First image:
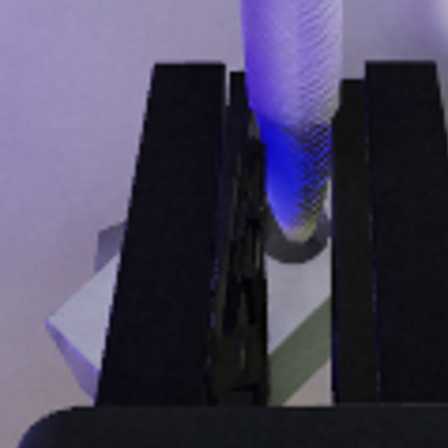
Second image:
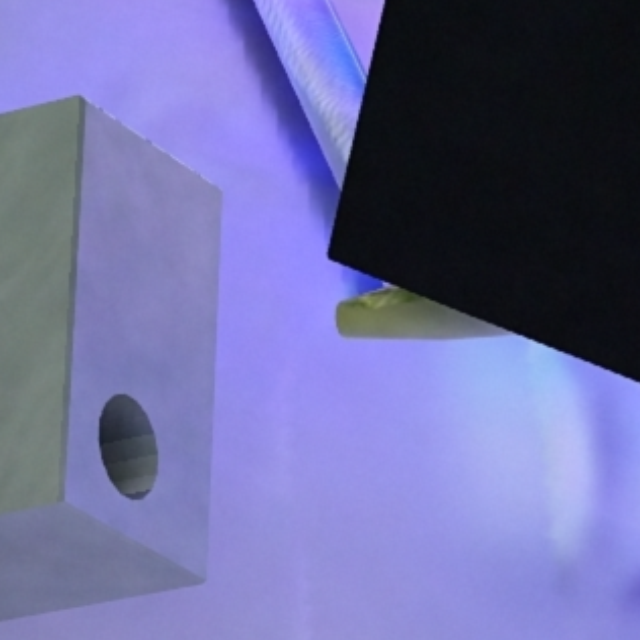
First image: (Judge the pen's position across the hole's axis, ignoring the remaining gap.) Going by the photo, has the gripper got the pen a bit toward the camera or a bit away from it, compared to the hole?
A bit toward the camera, 7 mm.
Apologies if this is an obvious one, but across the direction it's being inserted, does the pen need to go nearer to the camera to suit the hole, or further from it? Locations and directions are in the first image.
further
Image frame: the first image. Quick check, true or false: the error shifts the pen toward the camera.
True
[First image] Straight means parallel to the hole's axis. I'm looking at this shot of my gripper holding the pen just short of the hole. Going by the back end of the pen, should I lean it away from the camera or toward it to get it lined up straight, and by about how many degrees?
Toward the camera, 3.8°
